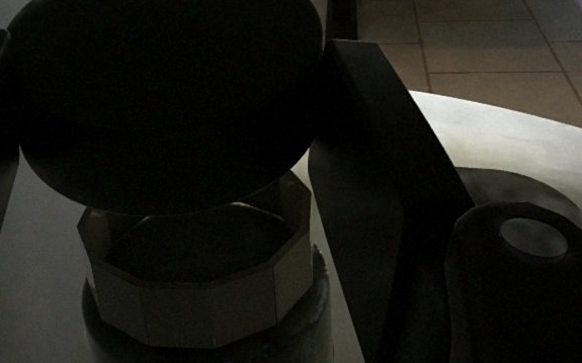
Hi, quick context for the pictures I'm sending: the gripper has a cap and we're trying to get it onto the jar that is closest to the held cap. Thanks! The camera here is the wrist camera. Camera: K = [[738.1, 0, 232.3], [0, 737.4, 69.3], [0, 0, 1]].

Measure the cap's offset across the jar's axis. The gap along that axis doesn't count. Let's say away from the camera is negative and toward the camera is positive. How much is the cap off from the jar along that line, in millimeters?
+3 mm
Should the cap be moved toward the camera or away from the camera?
away from the camera
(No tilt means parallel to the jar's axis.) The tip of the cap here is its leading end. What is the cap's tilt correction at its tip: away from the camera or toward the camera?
The tip needs 11° toward the camera.
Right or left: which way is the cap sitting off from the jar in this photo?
left
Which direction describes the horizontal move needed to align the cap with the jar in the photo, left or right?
Right
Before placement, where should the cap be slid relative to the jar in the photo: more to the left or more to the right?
It should be slid more to the right.
